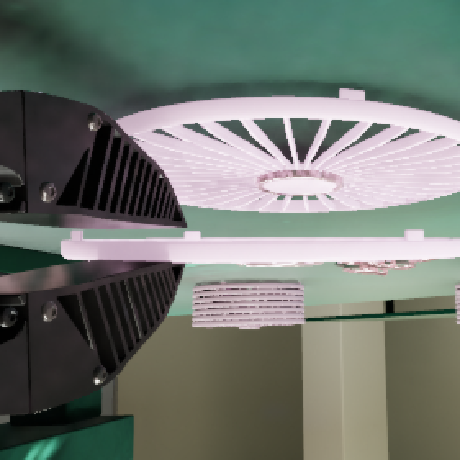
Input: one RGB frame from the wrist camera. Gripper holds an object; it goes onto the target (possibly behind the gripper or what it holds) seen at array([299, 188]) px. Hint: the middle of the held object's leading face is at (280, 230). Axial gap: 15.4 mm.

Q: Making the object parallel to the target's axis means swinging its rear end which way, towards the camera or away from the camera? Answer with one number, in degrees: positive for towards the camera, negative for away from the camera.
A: 8
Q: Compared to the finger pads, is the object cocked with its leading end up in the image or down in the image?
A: Up
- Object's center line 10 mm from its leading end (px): (280, 258)
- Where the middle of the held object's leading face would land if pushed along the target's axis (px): (279, 189)
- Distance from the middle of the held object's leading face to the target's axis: 7.3 mm
